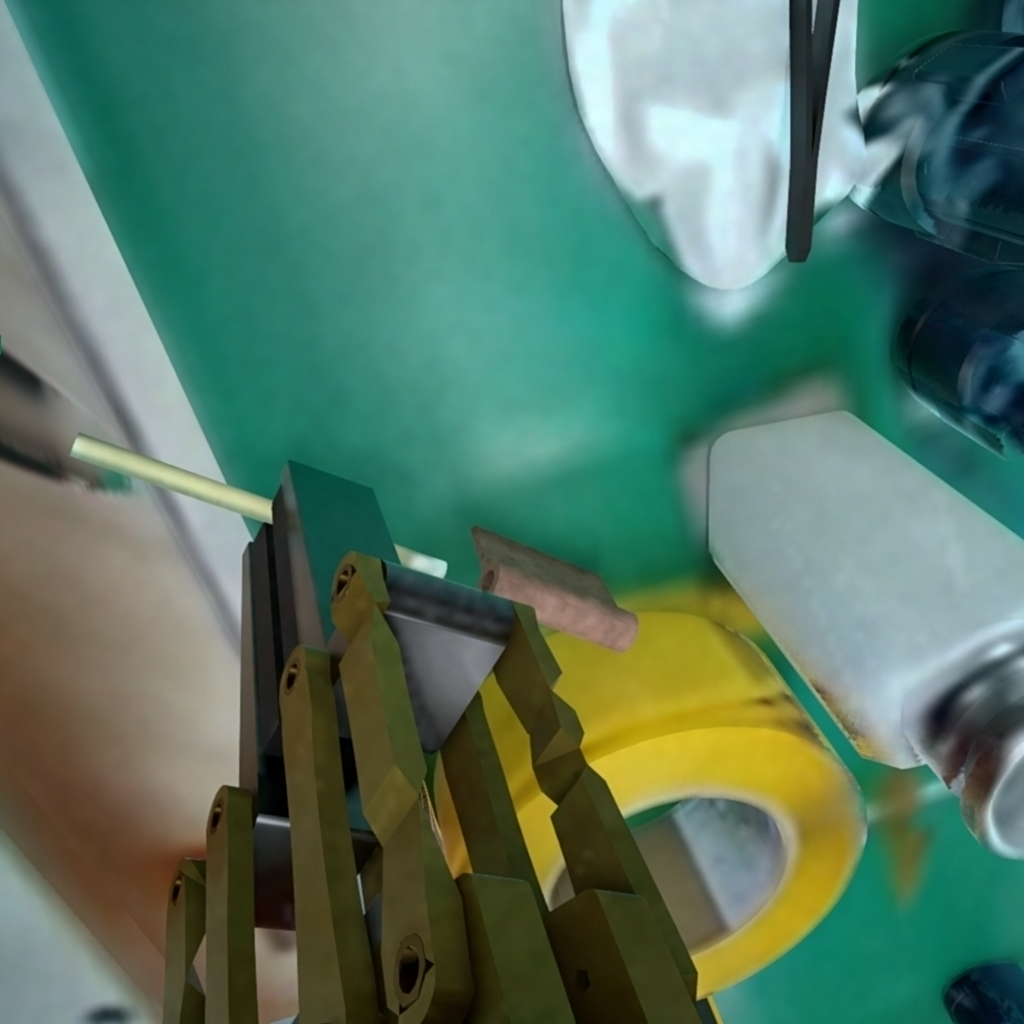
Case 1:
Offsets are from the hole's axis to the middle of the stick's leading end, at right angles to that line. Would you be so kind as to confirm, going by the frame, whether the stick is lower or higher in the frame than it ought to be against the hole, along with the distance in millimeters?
Lower, 1.9 mm

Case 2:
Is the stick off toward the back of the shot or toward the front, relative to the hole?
Toward the front

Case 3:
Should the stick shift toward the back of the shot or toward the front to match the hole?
Toward the back
